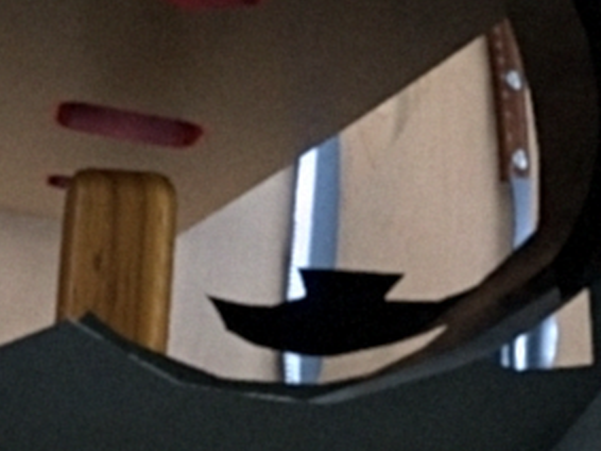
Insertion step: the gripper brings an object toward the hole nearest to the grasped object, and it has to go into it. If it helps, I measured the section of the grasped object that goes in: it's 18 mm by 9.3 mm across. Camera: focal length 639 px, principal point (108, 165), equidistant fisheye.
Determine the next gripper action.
Tilt the object's rear end 4 degrees left, pivoting on its leading end. Turn it 7 degrees clockwise, as seen from its rear end. Move the object 4.8 mm toward the camera. Then slide it straight in.
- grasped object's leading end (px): (122, 171)
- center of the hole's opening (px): (128, 126)
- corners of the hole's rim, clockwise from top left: (58, 97), (210, 125), (187, 151), (54, 127)
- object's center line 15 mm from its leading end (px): (116, 262)
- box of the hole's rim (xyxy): [54, 97, 210, 151]
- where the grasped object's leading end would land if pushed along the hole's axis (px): (127, 135)
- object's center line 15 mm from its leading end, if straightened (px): (109, 262)
